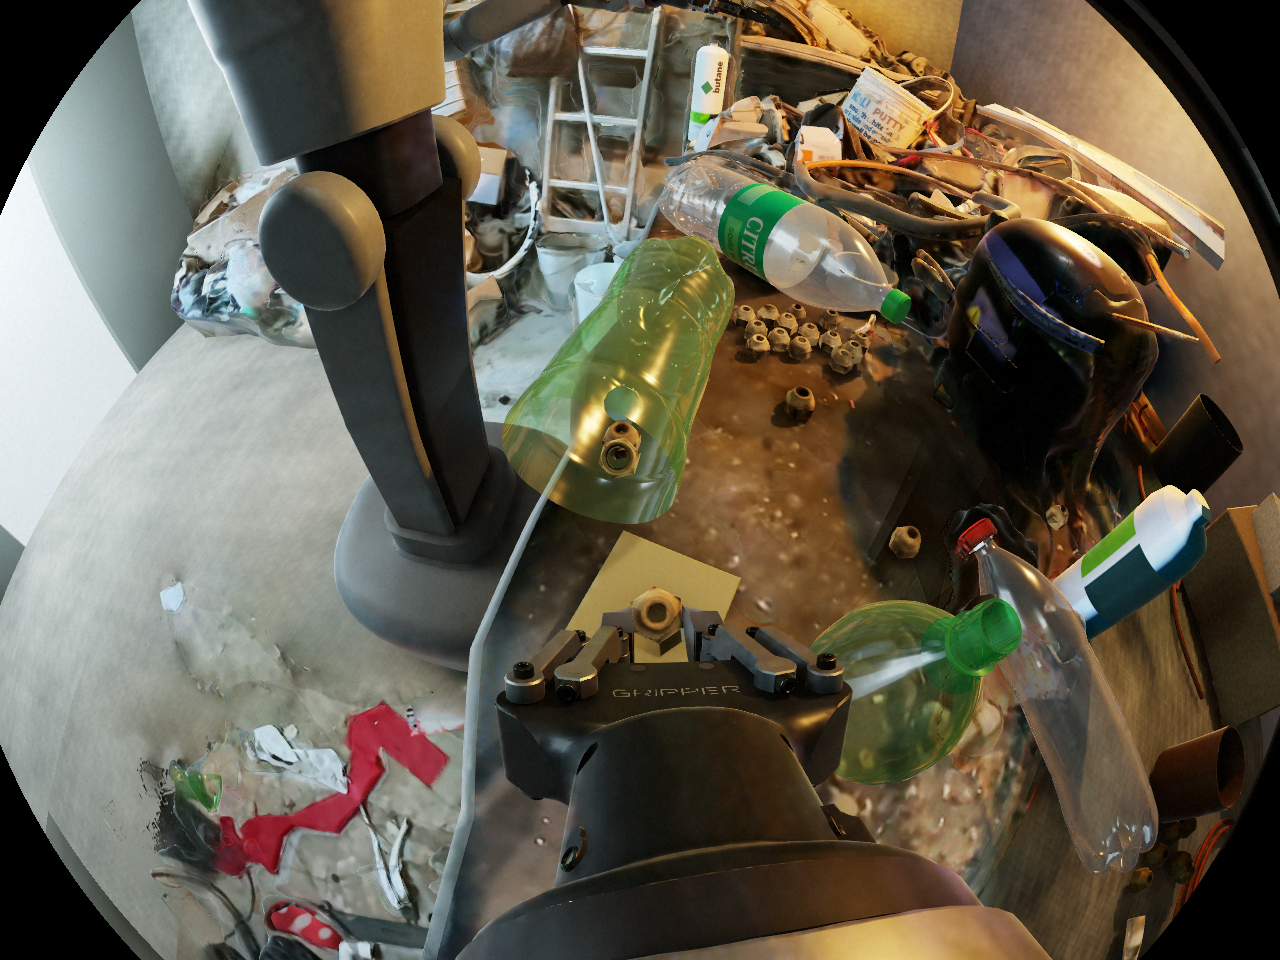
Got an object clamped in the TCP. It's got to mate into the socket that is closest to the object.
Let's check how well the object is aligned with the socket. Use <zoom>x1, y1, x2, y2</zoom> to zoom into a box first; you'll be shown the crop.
<zoom>560, 560, 700, 700</zoom>
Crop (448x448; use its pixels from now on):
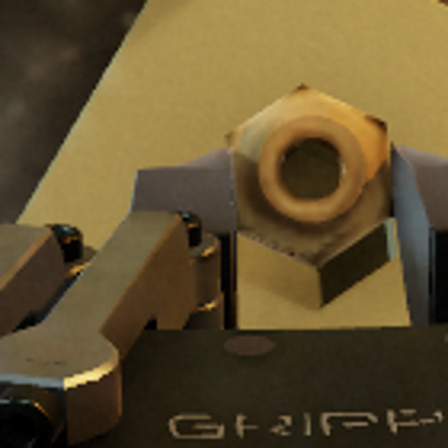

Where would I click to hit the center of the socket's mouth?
(307, 217)

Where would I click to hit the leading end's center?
(307, 182)

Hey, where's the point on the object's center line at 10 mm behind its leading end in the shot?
(309, 175)

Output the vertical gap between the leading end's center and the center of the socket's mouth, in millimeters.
23.6

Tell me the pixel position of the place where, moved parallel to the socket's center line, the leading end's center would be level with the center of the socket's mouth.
(302, 230)

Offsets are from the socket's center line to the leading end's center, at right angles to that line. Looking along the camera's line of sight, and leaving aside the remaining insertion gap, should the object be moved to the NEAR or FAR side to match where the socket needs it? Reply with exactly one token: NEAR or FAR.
FAR

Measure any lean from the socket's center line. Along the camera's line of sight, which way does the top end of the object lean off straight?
Toward the camera

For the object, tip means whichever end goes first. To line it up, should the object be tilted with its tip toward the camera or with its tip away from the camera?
Tilt it 14° with its tip toward the camera.

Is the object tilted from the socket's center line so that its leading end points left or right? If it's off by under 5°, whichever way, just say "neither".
neither
